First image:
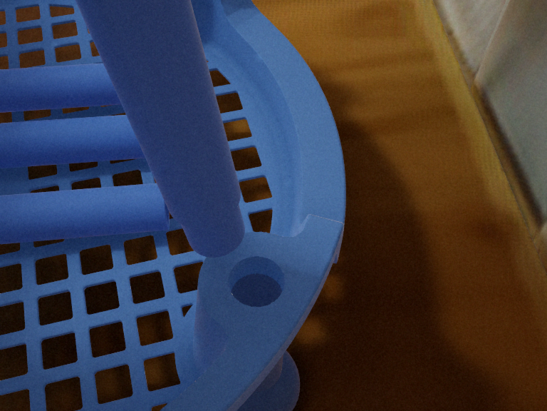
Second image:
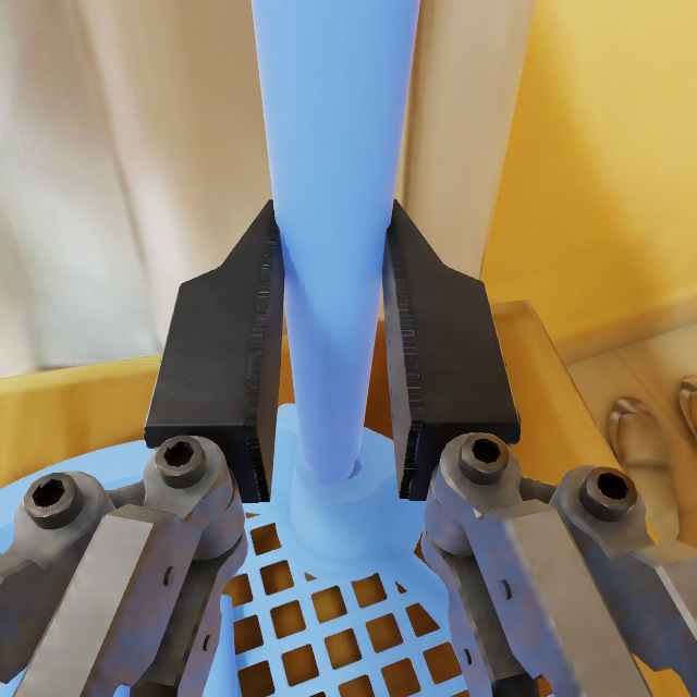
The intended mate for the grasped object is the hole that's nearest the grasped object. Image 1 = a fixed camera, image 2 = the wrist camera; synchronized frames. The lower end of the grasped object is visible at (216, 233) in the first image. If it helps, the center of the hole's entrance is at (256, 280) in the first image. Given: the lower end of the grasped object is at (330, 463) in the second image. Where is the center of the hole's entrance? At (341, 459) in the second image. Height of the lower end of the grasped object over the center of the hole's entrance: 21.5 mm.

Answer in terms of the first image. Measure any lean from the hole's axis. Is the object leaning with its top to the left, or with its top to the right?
Top to the left
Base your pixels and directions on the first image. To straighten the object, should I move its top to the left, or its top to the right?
Top to the right
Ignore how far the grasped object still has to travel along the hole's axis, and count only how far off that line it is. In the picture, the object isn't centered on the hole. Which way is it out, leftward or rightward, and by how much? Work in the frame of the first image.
Leftward, 12 mm
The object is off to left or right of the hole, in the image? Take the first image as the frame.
Left
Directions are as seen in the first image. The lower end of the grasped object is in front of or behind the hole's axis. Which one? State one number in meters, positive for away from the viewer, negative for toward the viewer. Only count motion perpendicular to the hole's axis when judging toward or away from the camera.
+0.006
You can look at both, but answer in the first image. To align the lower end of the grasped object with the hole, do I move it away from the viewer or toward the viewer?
Toward
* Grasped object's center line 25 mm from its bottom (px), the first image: (200, 187)
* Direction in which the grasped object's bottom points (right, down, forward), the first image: [0.11, 0.55, 0.83]
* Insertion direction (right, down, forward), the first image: [-0.02, 0.57, 0.82]
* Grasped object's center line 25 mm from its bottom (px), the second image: (330, 438)
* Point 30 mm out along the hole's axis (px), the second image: (341, 422)
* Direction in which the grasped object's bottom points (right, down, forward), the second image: [-0.03, 0.51, 0.86]
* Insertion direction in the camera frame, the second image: [-0.01, 0.62, 0.79]
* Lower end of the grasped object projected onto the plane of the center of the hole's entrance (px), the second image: (331, 487)
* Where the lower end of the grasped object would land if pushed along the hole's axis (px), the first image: (219, 267)
